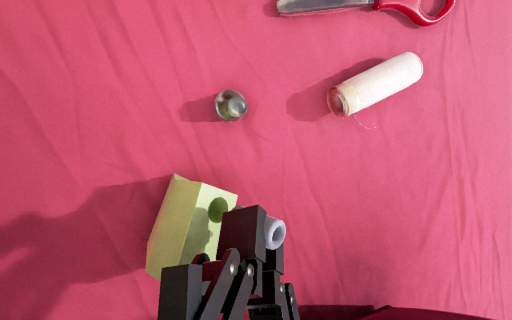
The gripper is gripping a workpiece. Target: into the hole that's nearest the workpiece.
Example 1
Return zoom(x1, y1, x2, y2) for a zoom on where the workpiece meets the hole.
zoom(170, 150, 290, 270)
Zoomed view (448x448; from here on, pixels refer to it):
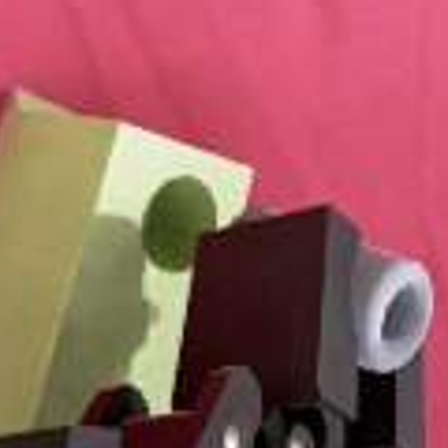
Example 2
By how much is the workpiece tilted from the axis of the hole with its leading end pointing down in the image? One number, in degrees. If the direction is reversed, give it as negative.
-7.4
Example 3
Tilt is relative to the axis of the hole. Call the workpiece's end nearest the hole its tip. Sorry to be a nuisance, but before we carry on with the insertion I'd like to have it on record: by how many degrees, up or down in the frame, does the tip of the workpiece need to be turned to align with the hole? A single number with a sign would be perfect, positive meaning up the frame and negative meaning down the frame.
-7.4°
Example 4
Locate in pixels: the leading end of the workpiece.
[246, 252]
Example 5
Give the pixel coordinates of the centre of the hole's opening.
[180, 224]
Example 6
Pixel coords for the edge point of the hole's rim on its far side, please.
[216, 232]
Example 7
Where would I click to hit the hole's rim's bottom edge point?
[168, 273]
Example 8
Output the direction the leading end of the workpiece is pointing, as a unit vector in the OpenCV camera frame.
[-0.73, -0.14, 0.67]
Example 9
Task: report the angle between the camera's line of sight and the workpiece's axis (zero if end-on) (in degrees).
47.7 deg
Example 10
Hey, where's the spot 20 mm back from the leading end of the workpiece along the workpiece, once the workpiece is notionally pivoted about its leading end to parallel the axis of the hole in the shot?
[368, 280]
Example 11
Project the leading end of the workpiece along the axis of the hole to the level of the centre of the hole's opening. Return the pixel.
[164, 234]
